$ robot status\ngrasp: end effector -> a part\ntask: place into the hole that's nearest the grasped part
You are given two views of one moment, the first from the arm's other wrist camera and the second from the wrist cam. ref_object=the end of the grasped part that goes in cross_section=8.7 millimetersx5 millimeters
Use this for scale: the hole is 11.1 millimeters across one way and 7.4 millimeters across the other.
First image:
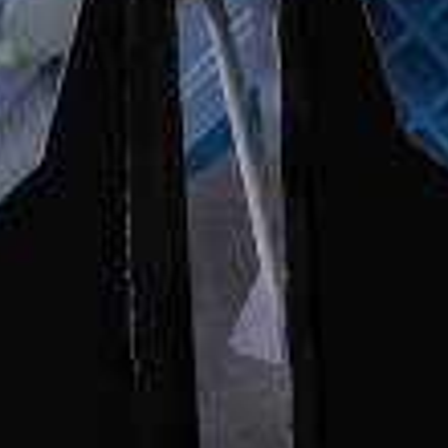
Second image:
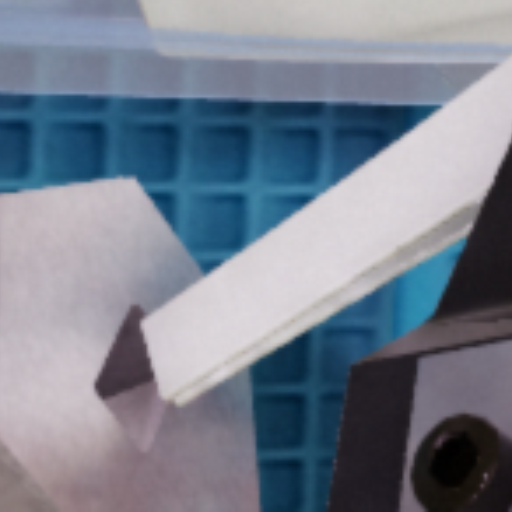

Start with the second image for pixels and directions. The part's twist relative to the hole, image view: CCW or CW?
CCW

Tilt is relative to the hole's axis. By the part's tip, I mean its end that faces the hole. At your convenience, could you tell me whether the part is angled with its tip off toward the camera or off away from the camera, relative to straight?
Toward

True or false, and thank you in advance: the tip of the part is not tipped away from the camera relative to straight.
True

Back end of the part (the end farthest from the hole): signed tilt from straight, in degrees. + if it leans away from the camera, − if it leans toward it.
5.5°

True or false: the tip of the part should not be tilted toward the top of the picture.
False

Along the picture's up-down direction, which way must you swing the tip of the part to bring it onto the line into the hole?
Upward

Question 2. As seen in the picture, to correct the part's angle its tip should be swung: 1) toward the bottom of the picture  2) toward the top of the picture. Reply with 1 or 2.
2
